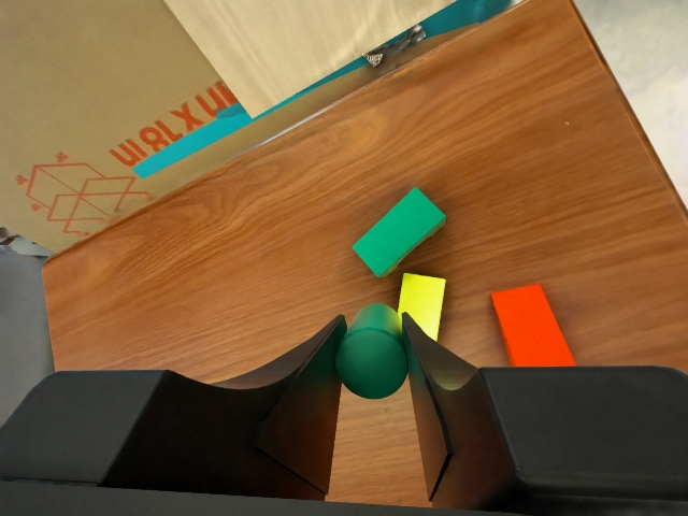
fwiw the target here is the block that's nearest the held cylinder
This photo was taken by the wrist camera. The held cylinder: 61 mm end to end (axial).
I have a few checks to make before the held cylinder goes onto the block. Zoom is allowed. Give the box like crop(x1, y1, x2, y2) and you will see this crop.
crop(280, 230, 460, 410)
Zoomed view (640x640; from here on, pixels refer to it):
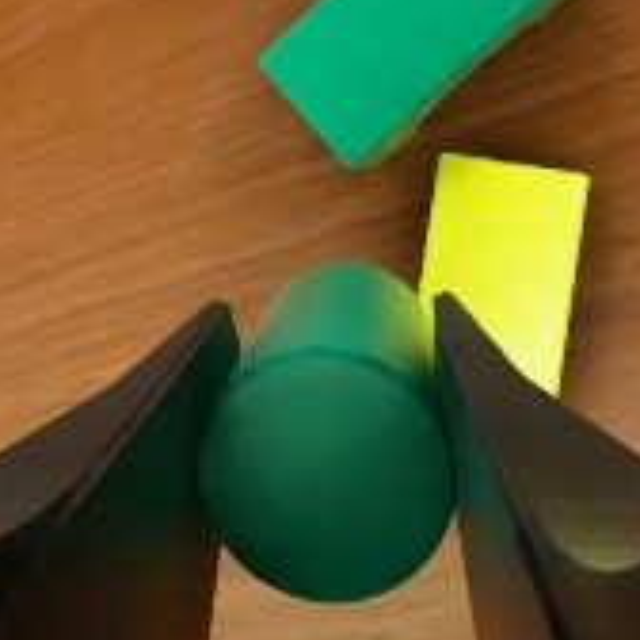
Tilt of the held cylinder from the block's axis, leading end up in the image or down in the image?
up
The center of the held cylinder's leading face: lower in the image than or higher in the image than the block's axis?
lower
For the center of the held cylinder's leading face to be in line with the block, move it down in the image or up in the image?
up
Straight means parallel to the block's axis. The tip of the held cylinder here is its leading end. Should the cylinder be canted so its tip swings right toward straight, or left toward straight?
Right
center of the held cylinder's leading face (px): (347, 345)
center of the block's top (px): (490, 316)
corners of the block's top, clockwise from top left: (439, 150), (591, 174), (543, 491), (393, 452)
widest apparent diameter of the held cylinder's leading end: 175 px
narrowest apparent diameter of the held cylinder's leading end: 168 px
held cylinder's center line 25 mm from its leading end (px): (341, 390)
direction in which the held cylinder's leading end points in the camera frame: [0.15, -0.03, 0.99]
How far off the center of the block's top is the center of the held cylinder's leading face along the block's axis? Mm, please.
Hard to tell from nearly end-on: about 23 to 45 mm. A look from the side would settle it.
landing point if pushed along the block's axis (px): (377, 320)
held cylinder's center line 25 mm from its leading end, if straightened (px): (312, 373)
